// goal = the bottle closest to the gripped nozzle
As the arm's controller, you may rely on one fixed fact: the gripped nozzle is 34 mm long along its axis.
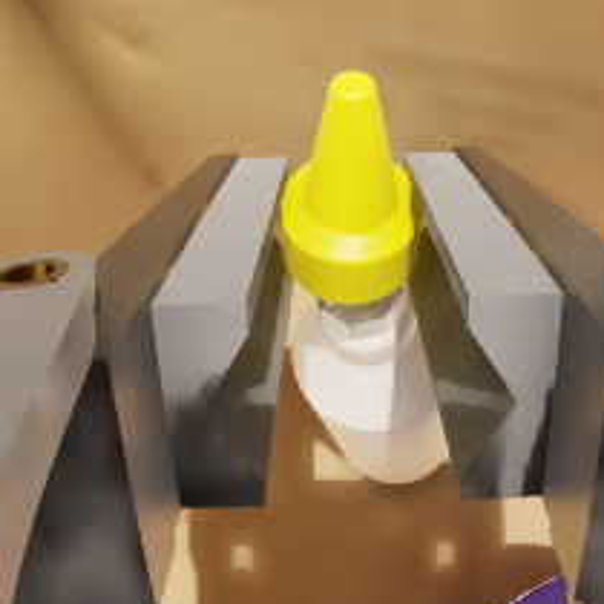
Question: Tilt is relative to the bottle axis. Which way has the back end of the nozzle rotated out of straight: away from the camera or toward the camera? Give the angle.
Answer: Away from the camera, 9°
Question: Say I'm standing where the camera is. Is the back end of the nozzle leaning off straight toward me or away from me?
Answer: Away
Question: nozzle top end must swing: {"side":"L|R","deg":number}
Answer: {"side":"L","deg":10}
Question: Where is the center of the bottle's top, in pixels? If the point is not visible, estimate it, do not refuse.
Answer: [357, 281]
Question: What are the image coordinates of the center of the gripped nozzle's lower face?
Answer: [350, 250]
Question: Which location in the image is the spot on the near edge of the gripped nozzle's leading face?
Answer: [367, 305]
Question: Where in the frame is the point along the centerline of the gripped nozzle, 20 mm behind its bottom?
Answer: [351, 161]
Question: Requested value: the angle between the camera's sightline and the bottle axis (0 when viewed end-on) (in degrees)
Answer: 23
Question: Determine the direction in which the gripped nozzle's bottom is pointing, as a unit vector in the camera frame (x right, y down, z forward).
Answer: [0.02, 0.45, 0.89]
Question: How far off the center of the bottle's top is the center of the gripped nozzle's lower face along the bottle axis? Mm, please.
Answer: 14 mm
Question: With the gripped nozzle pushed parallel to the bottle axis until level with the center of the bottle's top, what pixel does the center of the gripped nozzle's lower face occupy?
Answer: [359, 284]
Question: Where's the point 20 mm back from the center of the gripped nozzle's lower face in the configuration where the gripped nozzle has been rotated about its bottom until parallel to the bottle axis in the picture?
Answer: [331, 186]
